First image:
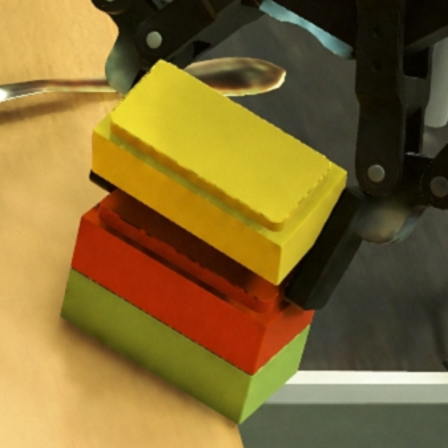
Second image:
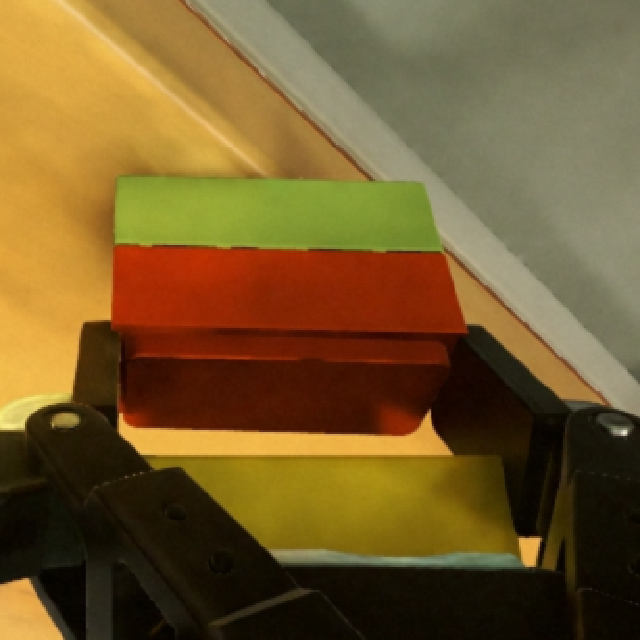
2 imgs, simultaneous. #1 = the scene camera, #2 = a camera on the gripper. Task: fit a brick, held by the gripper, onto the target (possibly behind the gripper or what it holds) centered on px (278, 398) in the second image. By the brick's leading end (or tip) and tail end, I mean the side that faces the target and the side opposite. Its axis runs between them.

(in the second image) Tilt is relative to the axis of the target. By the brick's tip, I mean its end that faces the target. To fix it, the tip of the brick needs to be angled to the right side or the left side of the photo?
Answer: It needs to be angled to the left side.
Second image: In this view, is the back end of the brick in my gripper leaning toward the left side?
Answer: Yes
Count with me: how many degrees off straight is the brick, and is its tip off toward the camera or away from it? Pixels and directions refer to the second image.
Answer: 18 degrees, toward the camera.
